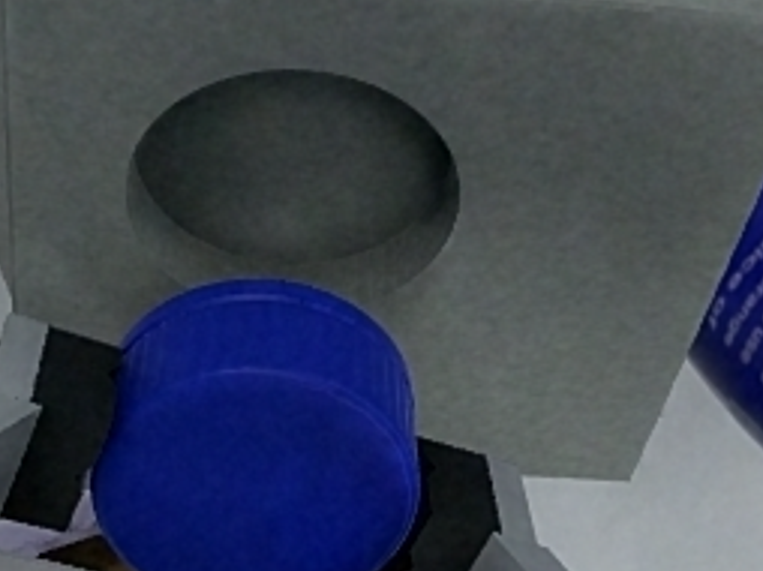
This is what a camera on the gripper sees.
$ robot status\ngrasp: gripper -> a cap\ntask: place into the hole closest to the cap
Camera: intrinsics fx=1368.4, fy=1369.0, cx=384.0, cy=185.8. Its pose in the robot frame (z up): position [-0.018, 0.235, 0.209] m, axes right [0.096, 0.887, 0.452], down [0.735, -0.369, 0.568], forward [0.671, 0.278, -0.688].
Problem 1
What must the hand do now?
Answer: Tilt the cap's tail end 12.1° away from the camera, pivoting on its leading end. Shift the cap 4 mm right and 17 mm towards the camera. Then guide it straight in.
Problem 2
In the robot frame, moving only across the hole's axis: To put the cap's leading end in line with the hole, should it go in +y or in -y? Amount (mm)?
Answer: +y, 6 mm
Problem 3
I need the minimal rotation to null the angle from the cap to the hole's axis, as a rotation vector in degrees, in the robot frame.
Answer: [2, 11, 5]
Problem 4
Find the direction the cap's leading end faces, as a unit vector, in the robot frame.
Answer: [0.21, 0.37, -0.90]
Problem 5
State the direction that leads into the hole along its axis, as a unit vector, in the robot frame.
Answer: [0.00, 0.41, -0.91]
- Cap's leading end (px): x=258, y=404
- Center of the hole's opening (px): x=293, y=202
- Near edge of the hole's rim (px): x=296, y=68
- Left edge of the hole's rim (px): x=123, y=199
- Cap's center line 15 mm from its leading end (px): x=255, y=483
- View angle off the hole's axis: 42.8°
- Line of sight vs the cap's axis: 39.0°
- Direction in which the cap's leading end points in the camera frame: [-0.06, -0.50, 0.86]
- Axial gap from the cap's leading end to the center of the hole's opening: 21 mm
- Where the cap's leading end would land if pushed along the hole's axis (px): x=261, y=289
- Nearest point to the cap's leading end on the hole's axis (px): x=292, y=317
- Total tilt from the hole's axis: 12.1°
